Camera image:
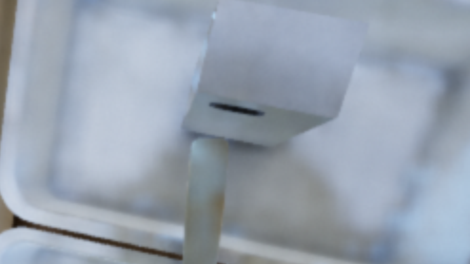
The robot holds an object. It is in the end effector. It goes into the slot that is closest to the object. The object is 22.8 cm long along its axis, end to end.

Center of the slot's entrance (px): [236, 109]
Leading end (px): [210, 138]
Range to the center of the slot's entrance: 18.1 cm
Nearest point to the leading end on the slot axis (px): [227, 144]
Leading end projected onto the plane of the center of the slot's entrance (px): [220, 102]

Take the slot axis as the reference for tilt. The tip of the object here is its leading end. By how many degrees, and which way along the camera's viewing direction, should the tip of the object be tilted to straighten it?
7° toward the camera

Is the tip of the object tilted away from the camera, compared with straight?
Yes

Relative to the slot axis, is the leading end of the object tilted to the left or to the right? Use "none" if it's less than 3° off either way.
Left

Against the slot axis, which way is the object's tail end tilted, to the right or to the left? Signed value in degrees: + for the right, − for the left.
+10

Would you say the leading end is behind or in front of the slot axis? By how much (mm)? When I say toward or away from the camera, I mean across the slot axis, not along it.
Can't tell exactly from this view: probably between 16 mm in front and 4 mm in front. I'd look again from closer, or from another side.
